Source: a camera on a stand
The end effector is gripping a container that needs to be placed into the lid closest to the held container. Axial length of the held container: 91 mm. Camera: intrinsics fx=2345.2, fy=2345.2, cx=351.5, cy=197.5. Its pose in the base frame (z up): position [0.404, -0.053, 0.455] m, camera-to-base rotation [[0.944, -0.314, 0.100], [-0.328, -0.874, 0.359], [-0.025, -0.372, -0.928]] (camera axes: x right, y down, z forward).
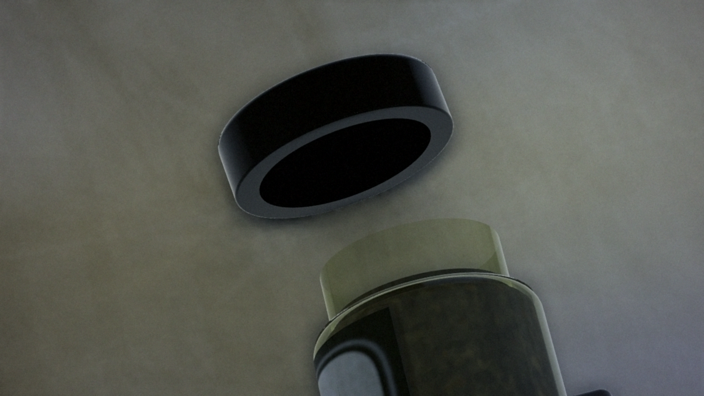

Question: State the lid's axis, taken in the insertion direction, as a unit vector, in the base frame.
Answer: [0.00, 1.00, 0.01]
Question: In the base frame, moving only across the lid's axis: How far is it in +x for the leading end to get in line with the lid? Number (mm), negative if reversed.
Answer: -4.6
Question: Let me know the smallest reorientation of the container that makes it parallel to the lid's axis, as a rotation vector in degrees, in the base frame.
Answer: [3, 0, 7]
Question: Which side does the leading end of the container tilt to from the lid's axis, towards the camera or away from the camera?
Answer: away
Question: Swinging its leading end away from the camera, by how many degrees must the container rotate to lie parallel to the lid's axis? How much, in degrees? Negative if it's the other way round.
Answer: -4
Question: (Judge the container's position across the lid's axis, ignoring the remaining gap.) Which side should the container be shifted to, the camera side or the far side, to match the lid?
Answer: The far side, 2.7 mm.
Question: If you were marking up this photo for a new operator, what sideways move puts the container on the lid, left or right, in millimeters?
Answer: Left, 4.9 mm
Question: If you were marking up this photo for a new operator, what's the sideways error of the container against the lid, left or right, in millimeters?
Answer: Right, 4.9 mm
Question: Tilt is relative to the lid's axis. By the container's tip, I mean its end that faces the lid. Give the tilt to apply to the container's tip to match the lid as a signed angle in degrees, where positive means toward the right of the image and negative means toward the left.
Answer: -6°
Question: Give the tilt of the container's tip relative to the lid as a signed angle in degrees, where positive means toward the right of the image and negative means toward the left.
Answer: +6°
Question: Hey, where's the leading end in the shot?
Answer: (409, 260)
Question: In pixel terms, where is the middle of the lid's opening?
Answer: (345, 164)
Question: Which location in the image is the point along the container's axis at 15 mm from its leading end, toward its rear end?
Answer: (427, 332)
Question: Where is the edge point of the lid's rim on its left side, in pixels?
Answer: (259, 196)
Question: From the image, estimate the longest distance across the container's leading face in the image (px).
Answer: 184
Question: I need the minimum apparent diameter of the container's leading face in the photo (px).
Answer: 70
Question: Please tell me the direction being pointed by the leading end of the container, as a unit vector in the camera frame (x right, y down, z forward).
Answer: [-0.21, -0.89, 0.41]
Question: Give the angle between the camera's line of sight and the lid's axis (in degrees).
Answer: 68
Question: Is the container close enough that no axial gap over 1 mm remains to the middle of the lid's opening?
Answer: no
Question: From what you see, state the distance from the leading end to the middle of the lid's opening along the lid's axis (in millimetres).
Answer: 23.8
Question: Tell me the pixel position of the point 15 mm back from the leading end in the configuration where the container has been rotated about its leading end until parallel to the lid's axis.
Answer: (437, 331)
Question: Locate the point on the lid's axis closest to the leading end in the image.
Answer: (386, 273)
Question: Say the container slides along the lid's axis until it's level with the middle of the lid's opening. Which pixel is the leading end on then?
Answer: (367, 150)
